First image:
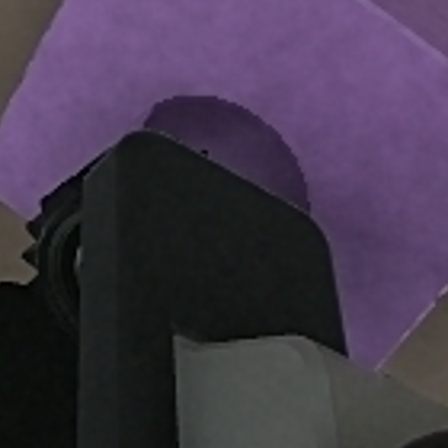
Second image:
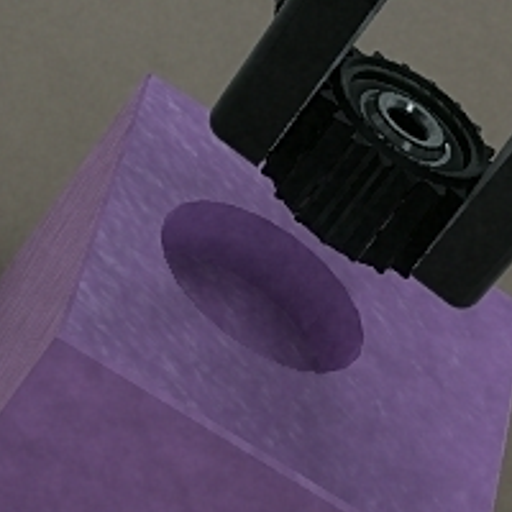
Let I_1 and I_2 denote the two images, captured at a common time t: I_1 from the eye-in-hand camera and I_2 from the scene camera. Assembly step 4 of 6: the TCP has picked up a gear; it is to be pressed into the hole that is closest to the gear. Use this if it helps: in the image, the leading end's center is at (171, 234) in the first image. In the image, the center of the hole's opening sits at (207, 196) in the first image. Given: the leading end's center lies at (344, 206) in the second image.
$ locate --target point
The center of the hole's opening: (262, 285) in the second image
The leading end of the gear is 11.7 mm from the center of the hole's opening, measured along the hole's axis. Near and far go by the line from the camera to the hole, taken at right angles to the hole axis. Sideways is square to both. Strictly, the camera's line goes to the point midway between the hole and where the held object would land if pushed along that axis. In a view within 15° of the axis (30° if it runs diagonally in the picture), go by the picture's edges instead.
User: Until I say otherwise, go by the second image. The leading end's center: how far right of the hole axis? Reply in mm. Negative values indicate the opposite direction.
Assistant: 1.6
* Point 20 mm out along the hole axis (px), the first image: (124, 283)
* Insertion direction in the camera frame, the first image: [0.37, -0.43, 0.82]
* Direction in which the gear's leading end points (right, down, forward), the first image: [0.39, -0.41, 0.83]
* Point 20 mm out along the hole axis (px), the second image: (379, 131)
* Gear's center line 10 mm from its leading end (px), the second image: (404, 127)
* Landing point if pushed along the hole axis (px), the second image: (276, 295)
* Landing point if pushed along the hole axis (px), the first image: (216, 187)
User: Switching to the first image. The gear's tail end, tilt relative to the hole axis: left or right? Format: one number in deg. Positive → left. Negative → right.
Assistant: 1.5
